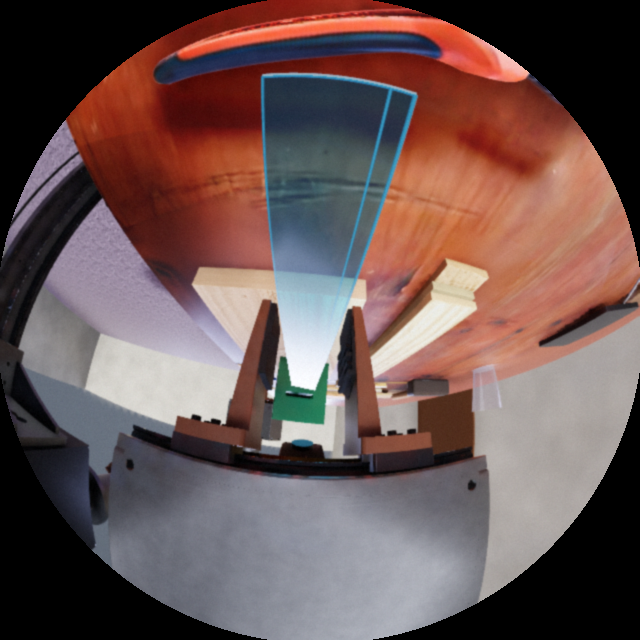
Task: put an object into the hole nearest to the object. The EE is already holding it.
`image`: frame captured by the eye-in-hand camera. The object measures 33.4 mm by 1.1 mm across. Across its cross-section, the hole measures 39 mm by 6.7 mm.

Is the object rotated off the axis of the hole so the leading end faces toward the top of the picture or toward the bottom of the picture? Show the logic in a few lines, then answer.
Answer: Leading end at (303, 387)
50 mm back along its center line: (303, 380)
If it were straight, that would be at (309, 382)
The difference has a component of 1.6 px toward the top of the picture
At about 0.82 px/mm, that's 1.6 / 0.82 = 2.0 mm
Its tail end leans asin(2.0 / 50) = 2° that way, so its leading end points toward the bottom of the picture
So: Down
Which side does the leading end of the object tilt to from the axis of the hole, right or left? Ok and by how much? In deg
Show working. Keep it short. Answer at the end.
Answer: Leading end at (303, 387)
50 mm back along its center line: (303, 380)
If it were straight, that would be at (309, 382)
The difference has a component of 5.7 px left
At about 0.83 px/mm, that's 5.7 / 0.83 = 6.9 mm
Its tail end leans asin(6.9 / 50) = 8° that way, so its leading end points right
So: Right, 8 degrees
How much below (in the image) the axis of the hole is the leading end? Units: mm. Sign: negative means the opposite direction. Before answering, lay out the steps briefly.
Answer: Leading end at (303, 387), hole at (299, 395)
Gap along the axis ≈ 2.8 mm
Pushed straight in, it lands at (302, 387)
Its miss has a component of 7.4 px toward the top of the picture
Scale that way ≈ 0.7 px/mm
Offset = 7.4 / 0.7 = 10.6 mm
So: -10.6
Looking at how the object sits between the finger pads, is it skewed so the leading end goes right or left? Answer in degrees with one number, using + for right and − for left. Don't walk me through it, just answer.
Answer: 0
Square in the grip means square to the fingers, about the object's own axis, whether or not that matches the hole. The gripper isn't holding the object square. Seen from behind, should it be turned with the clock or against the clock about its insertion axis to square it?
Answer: It should be turned against the clock.
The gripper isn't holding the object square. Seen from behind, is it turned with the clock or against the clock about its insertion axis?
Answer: It's turned with the clock.
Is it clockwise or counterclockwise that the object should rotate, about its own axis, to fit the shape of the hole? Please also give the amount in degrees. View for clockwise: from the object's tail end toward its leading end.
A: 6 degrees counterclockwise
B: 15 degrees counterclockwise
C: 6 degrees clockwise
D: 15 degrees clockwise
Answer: A
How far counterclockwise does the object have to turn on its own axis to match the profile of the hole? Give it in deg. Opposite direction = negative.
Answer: 6
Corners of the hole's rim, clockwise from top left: (285, 390), (313, 394), (312, 399), (285, 395)
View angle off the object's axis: 10 degrees
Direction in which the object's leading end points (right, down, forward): [-0.09, 0.46, 0.88]
